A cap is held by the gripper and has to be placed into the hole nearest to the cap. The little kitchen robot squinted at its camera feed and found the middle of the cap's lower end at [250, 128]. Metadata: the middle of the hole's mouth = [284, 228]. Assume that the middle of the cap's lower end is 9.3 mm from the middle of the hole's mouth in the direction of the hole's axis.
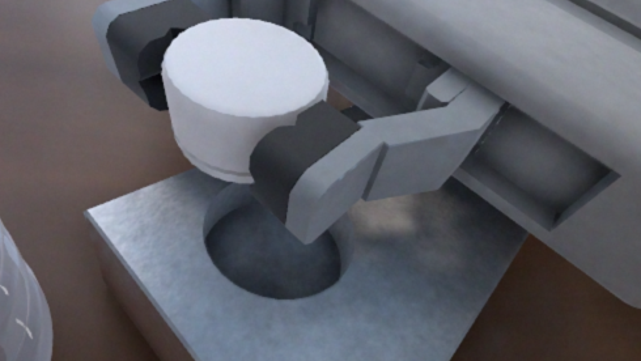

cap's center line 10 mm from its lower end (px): [250, 94]

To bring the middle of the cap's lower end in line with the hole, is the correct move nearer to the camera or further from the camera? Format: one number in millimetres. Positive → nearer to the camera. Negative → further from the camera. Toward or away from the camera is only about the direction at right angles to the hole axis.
18.6

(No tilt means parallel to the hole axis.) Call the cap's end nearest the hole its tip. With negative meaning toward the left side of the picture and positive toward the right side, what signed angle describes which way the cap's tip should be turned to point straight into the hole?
-6°

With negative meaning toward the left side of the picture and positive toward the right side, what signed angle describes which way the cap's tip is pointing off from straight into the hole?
+6°
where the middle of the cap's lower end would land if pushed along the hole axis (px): [245, 157]
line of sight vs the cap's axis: 43°

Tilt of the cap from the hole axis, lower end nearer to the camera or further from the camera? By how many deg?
further, 8°
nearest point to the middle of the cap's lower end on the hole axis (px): [292, 201]

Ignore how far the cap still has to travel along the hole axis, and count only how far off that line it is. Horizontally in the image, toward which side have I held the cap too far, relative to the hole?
The left.

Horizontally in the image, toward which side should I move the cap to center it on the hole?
The right.
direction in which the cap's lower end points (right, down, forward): [-0.22, 0.58, 0.78]
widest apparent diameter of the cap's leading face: 144 px
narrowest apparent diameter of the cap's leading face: 102 px
